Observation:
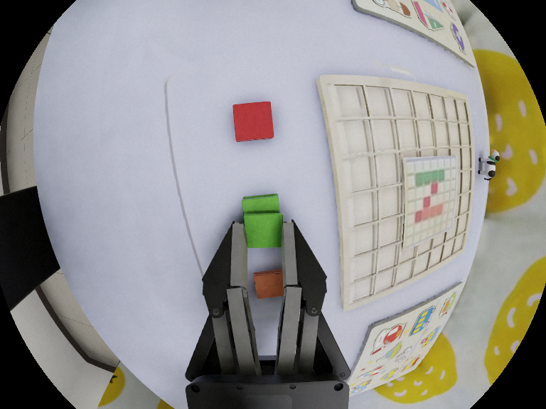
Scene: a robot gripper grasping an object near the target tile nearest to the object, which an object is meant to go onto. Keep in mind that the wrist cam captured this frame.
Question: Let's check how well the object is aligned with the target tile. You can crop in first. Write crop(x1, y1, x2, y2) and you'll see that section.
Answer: crop(190, 180, 310, 300)
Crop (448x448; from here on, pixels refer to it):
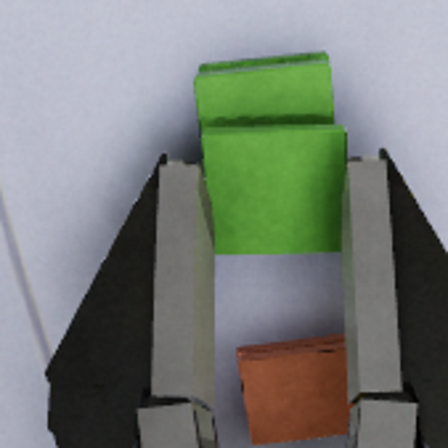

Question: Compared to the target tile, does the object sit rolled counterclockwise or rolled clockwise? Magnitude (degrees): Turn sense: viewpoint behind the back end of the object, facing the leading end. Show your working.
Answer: Across its leading end, its midline runs from (207,189) to (345,186)
Matched to the target tile, that would run from (208,193) to (345,183)
So it's rolled about 4° clockwise
=> Clockwise, 4°

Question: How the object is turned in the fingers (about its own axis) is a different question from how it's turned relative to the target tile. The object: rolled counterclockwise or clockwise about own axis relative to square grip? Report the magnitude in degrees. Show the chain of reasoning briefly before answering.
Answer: Across its leading end, its midline runs from (207,189) to (345,186)
Square in the fingers, that would run from (207,189) to (345,186)
So it's rolled about 0°
=> 0°

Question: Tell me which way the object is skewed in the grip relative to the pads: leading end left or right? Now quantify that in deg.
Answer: Hard to tell from this view: somewhere between 5° left and 34° right. A closer look or another angle would help.

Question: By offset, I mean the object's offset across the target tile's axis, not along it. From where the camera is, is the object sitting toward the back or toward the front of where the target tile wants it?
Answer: back

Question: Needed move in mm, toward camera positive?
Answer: 8.6 mm

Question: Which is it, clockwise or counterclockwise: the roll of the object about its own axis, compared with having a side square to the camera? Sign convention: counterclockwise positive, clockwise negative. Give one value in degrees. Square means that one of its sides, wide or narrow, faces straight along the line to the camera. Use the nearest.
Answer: 3

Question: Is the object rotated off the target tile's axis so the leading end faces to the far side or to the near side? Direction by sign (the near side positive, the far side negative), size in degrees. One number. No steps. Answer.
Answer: 6

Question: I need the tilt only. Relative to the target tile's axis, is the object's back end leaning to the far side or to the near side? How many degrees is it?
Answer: Far side, 6°
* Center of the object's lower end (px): (276,188)
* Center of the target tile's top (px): (268,136)
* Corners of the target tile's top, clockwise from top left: (192,76), (331,62), (341,191), (209,206)
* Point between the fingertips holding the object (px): (275,196)
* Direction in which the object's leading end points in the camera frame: [-0.03, -0.36, 0.93]
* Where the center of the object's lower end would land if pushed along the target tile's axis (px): (274,178)
